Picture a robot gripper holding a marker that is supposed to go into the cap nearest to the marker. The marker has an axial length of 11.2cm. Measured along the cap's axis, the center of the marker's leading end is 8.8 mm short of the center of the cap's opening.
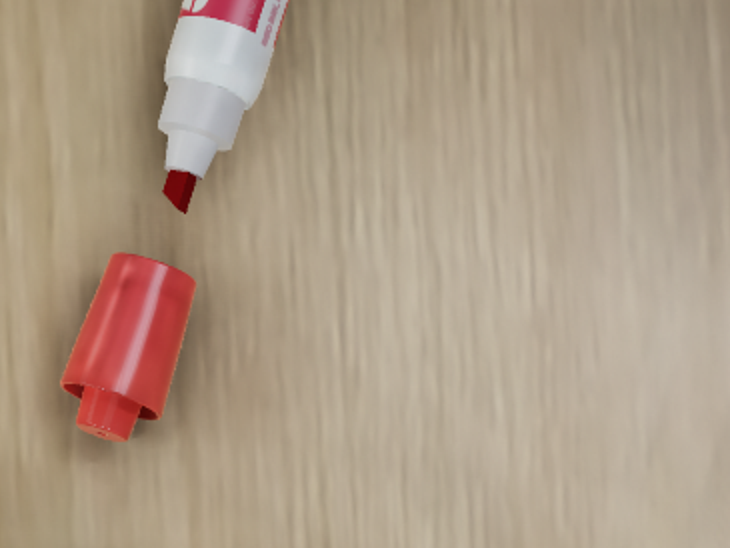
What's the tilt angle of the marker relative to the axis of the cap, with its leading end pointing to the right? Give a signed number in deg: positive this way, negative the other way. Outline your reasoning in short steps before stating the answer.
Leading end at x=175, y=211
30 mm back along its center line: x=228, y=40
If it were straight, that would be at x=231, y=41
The difference has a component of 3.7 px to the left
At about 6.08 px/mm, that's 3.7 / 6.08 = 0.6 mm
Its back end leans asin(0.6 / 30) = 1° that way, so its leading end points to the right
Final answer: 1

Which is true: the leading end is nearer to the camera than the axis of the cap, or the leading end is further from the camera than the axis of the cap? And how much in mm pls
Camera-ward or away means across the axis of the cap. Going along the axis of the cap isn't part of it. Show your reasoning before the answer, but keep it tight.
Leading end at x=175, y=211, cap at x=154, y=269
Gap along the axis ≈ 8.8 mm
Pushed straight in, it lands at x=159, y=261
Its miss has a component of 8.9 px nearer to the camera
Scale that way ≈ 1.12 px/mm
Offset = 8.9 / 1.12 = 7.9 mm
Final answer: 7.9 mm nearer

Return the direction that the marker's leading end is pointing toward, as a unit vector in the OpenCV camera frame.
[-0.28, 0.95, -0.14]

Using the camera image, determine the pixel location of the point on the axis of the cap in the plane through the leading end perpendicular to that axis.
x=170, y=219
